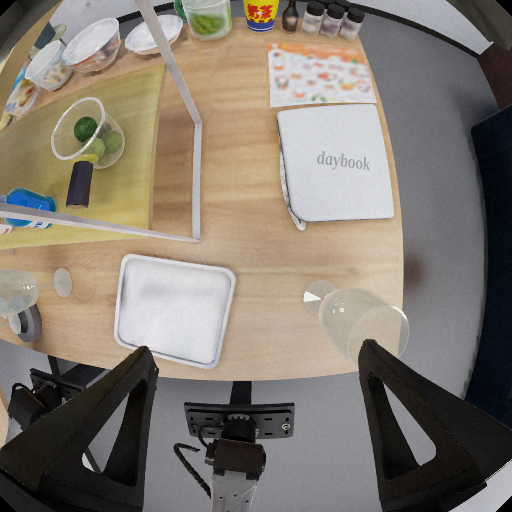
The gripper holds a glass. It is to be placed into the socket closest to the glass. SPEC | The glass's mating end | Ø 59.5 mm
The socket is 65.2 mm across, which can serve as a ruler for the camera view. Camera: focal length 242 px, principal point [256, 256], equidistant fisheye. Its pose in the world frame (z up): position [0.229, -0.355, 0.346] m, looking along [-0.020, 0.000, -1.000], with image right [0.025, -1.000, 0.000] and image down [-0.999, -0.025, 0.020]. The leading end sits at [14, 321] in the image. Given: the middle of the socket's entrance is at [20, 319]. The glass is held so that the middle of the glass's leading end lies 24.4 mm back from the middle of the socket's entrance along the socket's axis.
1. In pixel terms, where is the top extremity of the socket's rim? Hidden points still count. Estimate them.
[16, 305]

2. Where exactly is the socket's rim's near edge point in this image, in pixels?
[27, 317]

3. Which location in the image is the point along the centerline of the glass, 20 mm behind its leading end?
[8, 323]

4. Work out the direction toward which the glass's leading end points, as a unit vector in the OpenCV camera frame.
[0.02, -0.02, 1.00]

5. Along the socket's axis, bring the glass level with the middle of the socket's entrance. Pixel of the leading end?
[21, 319]

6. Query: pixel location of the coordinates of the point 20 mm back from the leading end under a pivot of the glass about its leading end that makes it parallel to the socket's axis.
[8, 323]

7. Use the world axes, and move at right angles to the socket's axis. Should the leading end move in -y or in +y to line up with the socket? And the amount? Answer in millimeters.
Unclear from this view: somewhere between 2 mm +y and 21 mm +y. I'd look again from closer, or from another side.

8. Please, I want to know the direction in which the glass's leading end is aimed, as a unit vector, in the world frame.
[0.00, -0.02, -1.00]

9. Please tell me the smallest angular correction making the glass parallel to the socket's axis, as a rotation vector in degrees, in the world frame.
[1, 0, 0]

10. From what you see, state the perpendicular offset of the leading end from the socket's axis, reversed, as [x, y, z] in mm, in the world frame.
[-2.1, 6.0, 0.0]

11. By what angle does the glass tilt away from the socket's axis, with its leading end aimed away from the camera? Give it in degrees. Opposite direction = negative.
-1

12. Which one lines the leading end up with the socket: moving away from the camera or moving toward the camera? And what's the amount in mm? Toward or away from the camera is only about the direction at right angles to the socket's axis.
Can't tell exactly from this view: somewhere between 8 mm toward and 14 mm away. I'd look again from closer, or from another side.
